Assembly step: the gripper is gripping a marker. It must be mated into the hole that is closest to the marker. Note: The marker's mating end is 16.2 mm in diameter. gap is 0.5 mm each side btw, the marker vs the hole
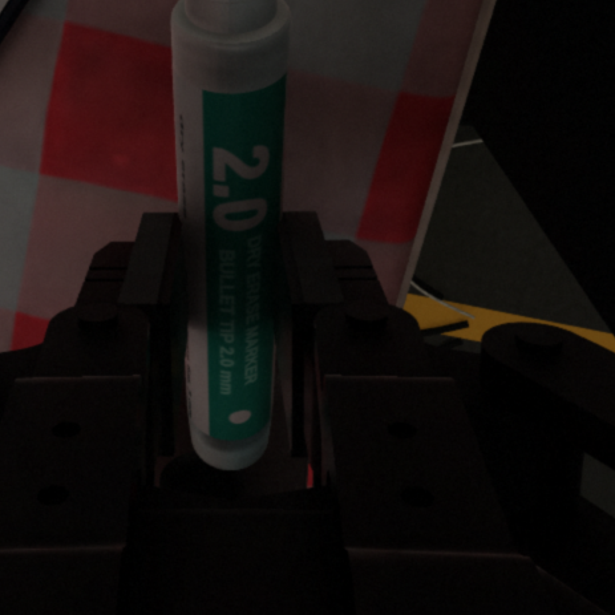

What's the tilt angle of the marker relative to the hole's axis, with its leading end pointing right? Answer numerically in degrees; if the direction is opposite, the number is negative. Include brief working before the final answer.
Leading end at (229, 438)
50 mm back along its center line: (230, 265)
If it were straight, that would be at (232, 214)
The difference has a component of 3.1 px left
At about 5.8 px/mm, that's 3.1 / 5.8 = 0.5 mm
Its tail end leans asin(0.5 / 50) = 1° that way, so its leading end points right
=> 1
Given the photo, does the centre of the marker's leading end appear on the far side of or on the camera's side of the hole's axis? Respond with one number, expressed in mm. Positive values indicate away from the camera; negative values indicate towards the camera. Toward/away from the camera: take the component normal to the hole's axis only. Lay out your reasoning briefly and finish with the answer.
Leading end at (229, 438), hole at (202, 480)
Gap along the axis ≈ 6.9 mm
Pushed straight in, it lands at (229, 466)
Its miss has a component of 15.1 px away from the camera
Scale that way ≈ 3.56 px/mm
Offset = 15.1 / 3.56 = 4.2 mm
=> 4.2
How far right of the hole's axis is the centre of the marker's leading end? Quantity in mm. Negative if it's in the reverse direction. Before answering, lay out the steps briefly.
Leading end at (229, 438), hole at (202, 480)
Gap along the axis ≈ 6.9 mm
Pushed straight in, it lands at (229, 466)
Its miss has a component of 26.7 px right
Scale that way ≈ 5.01 px/mm
Offset = 26.7 / 5.01 = 5.3 mm
=> 5.3
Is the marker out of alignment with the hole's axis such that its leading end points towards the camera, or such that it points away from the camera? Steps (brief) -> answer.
If it were straight, the marker would be seen about 50° from end-on
It's seen about 33° from end-on
Its tail end leans 50 - 33 = 17° towards the camera, so its leading end points away from the camera
=> Away
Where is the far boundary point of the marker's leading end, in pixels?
(229, 406)
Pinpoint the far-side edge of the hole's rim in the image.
(203, 451)
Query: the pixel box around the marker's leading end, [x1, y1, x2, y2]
[191, 406, 268, 473]
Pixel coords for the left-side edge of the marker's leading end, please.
(191, 438)
